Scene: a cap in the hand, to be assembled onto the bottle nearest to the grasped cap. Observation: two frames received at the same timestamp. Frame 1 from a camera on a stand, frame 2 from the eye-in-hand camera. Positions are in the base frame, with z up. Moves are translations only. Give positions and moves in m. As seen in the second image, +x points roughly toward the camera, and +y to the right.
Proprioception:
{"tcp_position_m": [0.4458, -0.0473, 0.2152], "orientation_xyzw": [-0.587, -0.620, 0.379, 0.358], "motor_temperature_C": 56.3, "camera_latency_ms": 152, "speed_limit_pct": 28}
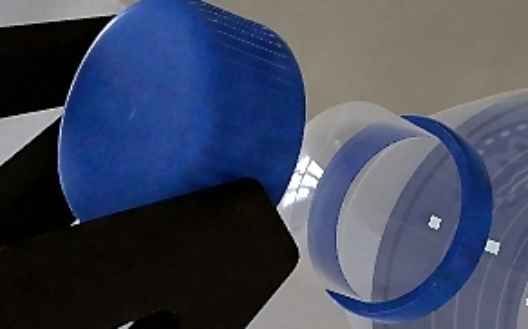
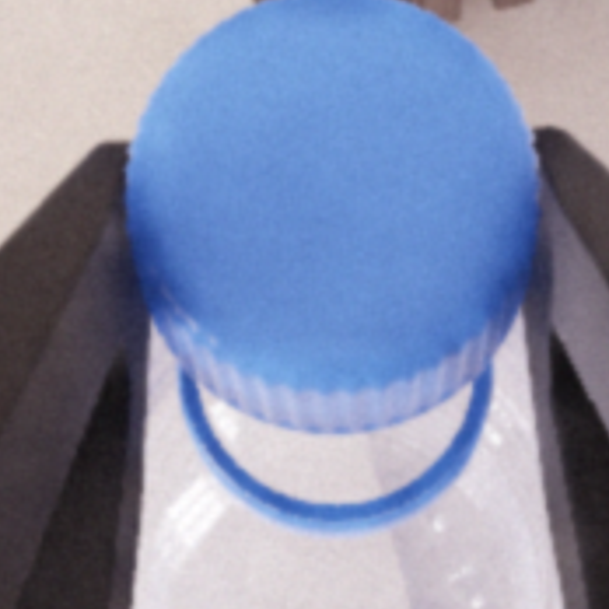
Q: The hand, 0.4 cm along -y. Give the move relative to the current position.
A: [0.0000, -0.0040, 0.0000]
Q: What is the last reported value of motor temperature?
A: 56.3 C
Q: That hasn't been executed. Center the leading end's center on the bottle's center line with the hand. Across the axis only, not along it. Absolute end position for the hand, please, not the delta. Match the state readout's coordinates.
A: [0.4457, -0.0474, 0.2152]
